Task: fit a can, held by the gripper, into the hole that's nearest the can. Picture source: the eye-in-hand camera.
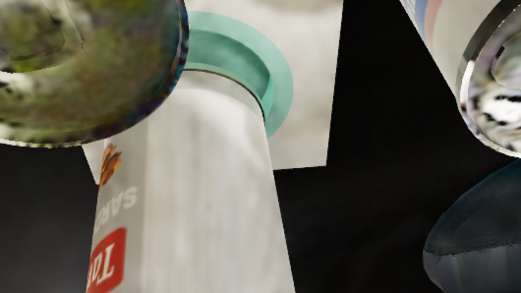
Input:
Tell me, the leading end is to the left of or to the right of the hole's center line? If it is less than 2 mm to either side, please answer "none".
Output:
none

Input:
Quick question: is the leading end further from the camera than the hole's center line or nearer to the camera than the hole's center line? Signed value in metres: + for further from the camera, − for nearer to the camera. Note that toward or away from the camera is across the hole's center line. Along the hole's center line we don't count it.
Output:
0.005

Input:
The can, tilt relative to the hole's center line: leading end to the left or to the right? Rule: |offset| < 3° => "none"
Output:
none

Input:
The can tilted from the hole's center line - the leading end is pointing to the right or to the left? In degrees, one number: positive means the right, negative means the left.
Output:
-1
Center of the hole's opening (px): [186, 99]
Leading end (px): [185, 122]
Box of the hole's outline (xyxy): [97, 29, 273, 156]
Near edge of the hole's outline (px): [185, 28]
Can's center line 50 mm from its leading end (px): [189, 260]
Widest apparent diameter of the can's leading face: 158 px
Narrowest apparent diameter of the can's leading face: 109 px
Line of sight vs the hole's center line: 44°
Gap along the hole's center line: 0.005 m
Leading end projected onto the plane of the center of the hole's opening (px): [185, 111]
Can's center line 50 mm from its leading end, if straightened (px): [186, 259]
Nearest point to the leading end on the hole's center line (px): [186, 111]
